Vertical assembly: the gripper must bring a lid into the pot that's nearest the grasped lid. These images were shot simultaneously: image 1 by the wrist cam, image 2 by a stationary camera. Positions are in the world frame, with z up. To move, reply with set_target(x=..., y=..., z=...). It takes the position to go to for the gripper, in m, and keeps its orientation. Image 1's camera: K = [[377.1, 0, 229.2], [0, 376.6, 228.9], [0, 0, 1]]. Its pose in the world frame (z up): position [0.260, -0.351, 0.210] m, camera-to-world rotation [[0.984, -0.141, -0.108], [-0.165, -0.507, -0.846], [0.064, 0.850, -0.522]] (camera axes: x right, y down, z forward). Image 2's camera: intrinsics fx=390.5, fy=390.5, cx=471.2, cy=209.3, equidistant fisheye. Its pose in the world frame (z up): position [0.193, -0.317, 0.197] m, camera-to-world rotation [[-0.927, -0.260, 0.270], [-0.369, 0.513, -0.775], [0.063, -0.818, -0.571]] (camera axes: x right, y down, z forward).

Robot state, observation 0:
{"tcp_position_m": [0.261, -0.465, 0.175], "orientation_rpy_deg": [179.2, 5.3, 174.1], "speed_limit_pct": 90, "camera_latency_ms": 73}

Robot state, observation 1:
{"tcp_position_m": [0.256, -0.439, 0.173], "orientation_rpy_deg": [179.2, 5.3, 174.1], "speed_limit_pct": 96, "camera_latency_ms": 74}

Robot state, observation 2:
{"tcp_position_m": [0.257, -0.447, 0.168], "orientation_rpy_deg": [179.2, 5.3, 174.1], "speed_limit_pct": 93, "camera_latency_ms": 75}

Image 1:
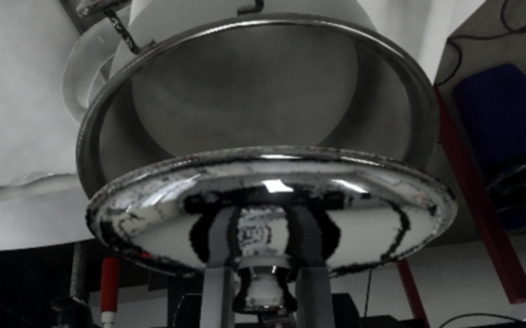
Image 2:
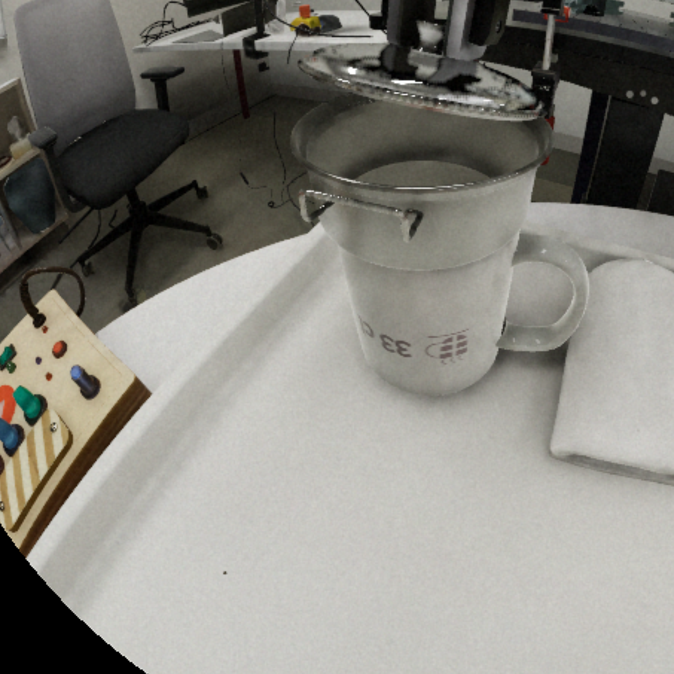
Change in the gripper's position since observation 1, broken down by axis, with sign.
[0.001, -0.008, -0.005]

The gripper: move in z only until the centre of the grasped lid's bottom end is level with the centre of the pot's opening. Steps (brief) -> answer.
Now at [0.257, -0.447, 0.168]
Move by [0.000, 0.000, -0.014]
x: 0.257 + 0.000 = 0.257
y: -0.447 + 0.000 = -0.447
z: 0.168 - 0.014 = 0.154
Answer: set_target(x=0.257, y=-0.447, z=0.154)

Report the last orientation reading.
[179.2, 5.3, 174.1]
